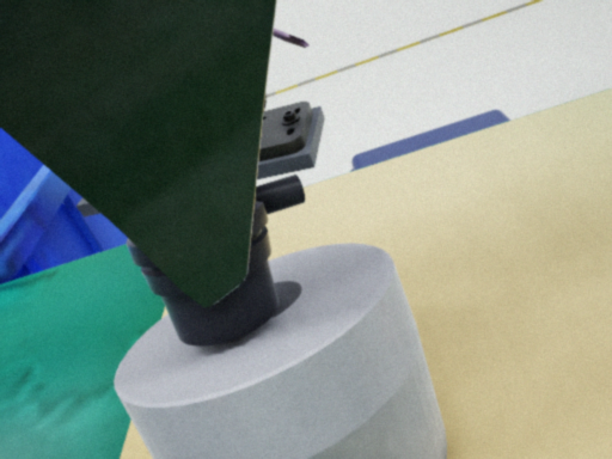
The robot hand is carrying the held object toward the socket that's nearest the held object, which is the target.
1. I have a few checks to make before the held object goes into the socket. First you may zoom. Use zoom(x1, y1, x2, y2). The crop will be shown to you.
zoom(130, 219, 370, 459)
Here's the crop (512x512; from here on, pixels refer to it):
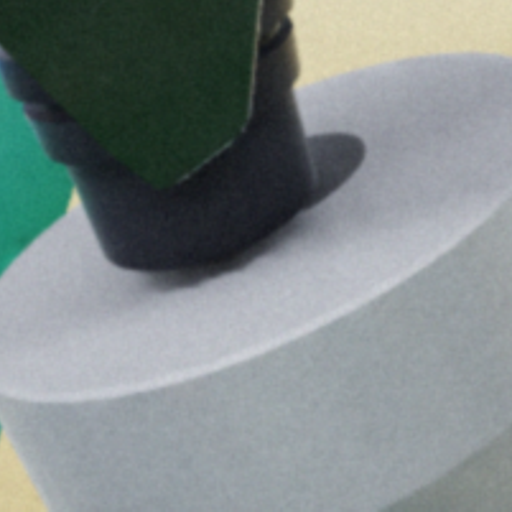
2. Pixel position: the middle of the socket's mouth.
(264, 186)
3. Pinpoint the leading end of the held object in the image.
(210, 207)
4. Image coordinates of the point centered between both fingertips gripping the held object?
(242, 58)
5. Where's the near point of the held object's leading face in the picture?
(227, 255)
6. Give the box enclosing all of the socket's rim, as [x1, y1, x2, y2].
[162, 133, 365, 249]
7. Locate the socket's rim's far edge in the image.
(247, 157)
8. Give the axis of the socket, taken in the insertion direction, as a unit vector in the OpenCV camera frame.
[0.36, 0.90, 0.23]
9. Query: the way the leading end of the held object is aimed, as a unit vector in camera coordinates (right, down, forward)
[0.25, 0.92, 0.30]
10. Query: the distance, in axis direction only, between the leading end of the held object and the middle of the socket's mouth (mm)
3.5 mm
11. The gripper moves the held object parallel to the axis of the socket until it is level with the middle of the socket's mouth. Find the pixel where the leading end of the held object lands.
(220, 231)
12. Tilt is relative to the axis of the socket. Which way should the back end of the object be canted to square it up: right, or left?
It should be canted left.
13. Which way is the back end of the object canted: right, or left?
It's canted right.
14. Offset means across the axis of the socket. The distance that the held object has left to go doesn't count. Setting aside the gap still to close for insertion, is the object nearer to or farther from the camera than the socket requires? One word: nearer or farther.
nearer
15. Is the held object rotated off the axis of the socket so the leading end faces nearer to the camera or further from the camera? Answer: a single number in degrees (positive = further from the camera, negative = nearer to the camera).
+5
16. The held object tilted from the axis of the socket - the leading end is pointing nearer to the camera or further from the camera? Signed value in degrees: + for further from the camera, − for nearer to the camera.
+5
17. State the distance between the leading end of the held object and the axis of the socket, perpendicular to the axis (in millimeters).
11.1 mm
